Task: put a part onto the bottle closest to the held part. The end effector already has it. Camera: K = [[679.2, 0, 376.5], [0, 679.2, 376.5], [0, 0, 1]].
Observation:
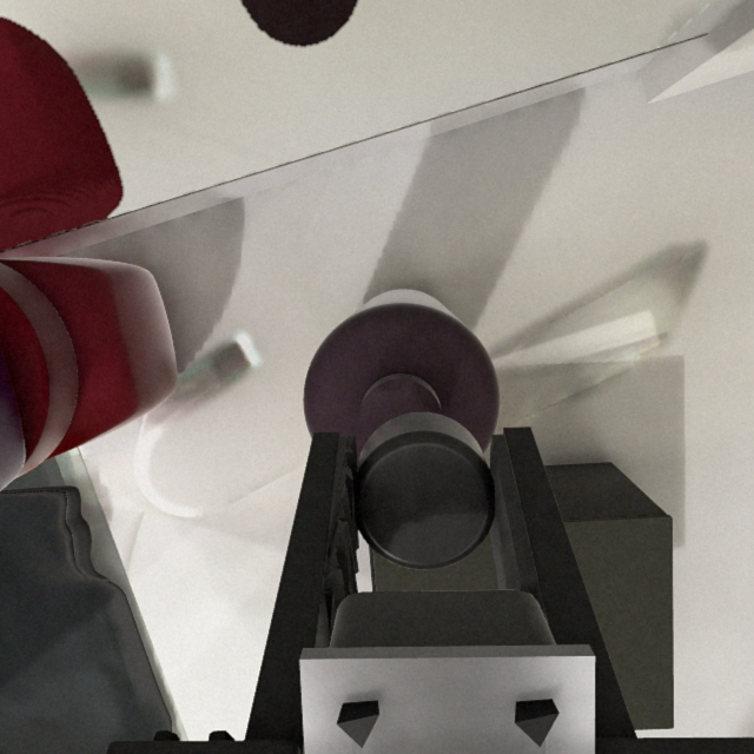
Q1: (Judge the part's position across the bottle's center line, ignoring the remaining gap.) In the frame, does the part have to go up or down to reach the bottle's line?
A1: It has to go up in the frame.
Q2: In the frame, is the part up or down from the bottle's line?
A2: It's down from the line in the frame.
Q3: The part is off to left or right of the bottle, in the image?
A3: Right
